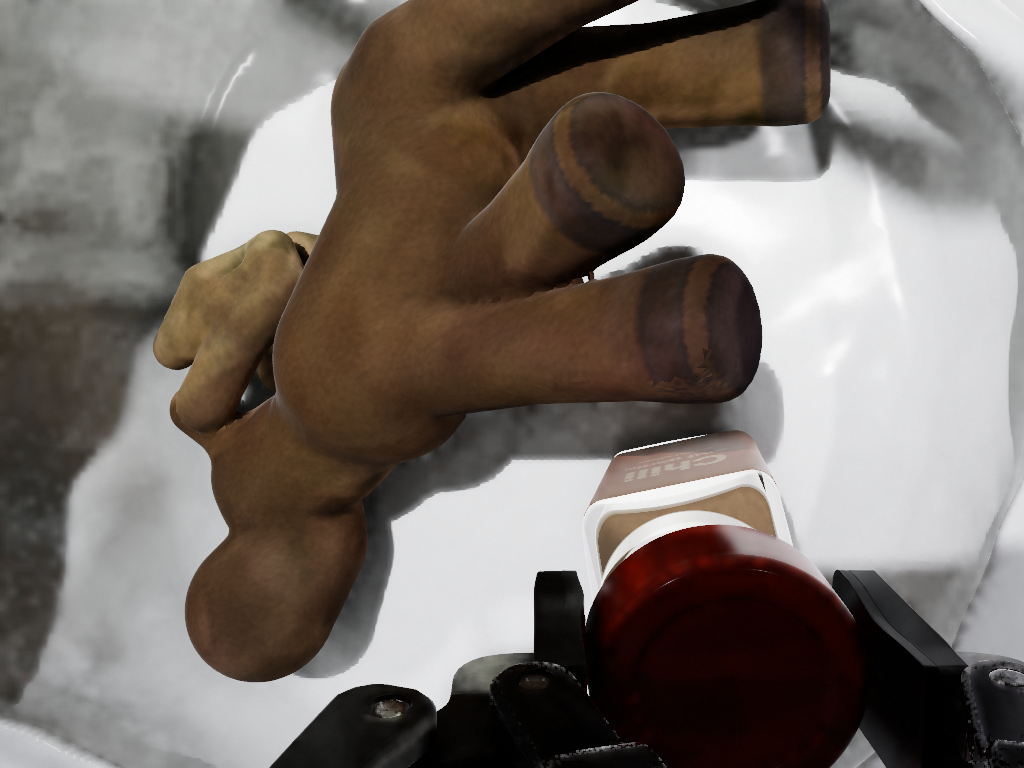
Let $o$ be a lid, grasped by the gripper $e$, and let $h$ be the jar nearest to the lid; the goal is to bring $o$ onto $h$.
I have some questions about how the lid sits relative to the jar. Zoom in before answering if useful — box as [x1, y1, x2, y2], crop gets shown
[510, 348, 930, 768]
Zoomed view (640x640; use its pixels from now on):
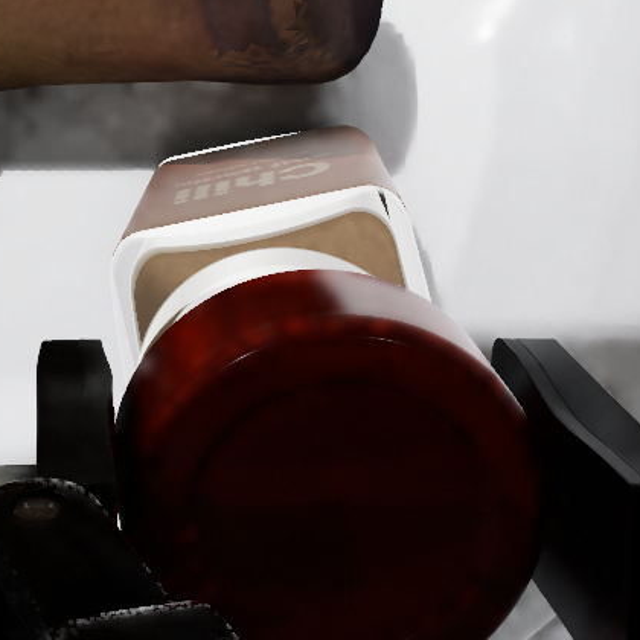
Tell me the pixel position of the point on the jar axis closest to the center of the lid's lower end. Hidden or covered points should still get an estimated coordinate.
[285, 457]
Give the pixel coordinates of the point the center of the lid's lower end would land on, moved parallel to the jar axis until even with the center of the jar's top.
[305, 423]
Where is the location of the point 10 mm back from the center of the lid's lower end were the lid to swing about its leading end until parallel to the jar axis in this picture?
[309, 485]
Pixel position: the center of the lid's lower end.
[307, 452]
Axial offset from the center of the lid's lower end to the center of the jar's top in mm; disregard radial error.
10 mm
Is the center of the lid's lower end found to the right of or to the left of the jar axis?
Right
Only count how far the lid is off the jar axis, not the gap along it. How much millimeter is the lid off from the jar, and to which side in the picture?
2 mm to the right
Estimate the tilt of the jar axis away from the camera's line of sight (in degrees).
19.0
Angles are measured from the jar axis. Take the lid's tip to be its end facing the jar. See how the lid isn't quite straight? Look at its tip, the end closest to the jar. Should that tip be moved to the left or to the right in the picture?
Right
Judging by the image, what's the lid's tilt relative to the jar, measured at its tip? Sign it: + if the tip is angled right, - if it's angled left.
-9.7°
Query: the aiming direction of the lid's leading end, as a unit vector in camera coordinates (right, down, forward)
[0.02, -0.19, 0.98]
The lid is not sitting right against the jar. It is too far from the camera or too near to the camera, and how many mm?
Too near to the camera, by 1 mm.
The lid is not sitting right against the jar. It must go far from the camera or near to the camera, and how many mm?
Far from the camera, by 1 mm.
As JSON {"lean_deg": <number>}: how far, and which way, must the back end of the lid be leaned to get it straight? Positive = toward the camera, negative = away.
{"lean_deg": 7.5}
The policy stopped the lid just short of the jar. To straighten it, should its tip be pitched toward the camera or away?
Its tip should be pitched away from the camera.
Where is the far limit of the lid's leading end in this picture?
[310, 629]
